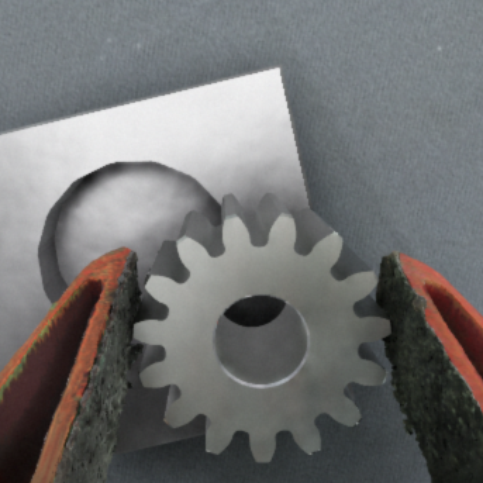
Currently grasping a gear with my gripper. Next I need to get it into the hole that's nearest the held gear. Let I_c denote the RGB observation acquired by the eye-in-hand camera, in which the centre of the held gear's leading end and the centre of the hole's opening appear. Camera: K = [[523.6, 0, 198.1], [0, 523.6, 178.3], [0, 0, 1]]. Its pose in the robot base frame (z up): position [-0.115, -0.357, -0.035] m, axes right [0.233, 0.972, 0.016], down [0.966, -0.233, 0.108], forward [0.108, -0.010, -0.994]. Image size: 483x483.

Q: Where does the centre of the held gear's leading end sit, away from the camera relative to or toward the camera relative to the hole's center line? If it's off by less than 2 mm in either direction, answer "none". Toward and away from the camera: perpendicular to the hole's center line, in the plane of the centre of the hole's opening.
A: away
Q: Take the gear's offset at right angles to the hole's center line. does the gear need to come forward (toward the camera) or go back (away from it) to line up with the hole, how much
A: forward, 3.6 mm
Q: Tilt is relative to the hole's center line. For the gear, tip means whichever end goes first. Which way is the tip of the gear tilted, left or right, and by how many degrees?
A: Right, 3 degrees
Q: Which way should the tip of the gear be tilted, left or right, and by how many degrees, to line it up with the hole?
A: Left, 3 degrees
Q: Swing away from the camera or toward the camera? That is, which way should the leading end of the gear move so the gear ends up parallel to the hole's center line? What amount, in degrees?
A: 0°
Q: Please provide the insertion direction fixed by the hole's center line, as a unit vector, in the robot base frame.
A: [0.00, 0.00, -1.00]
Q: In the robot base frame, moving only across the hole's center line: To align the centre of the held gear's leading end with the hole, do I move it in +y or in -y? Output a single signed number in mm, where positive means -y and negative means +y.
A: +23.6
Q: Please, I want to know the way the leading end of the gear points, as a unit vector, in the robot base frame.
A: [0.01, 0.05, -1.00]
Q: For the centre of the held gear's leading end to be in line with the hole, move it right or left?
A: left
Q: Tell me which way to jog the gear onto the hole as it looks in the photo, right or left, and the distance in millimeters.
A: Left, 25.1 millimeters
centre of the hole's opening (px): x=137, y=258
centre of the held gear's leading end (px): x=251, y=291
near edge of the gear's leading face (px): x=251, y=191
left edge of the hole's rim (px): x=37, y=259
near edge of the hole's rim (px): x=135, y=159
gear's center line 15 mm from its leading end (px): x=256, y=318
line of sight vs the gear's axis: 19°
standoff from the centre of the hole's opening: 13.6 mm
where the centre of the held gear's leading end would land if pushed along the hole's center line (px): x=244, y=272
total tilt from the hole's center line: 3°
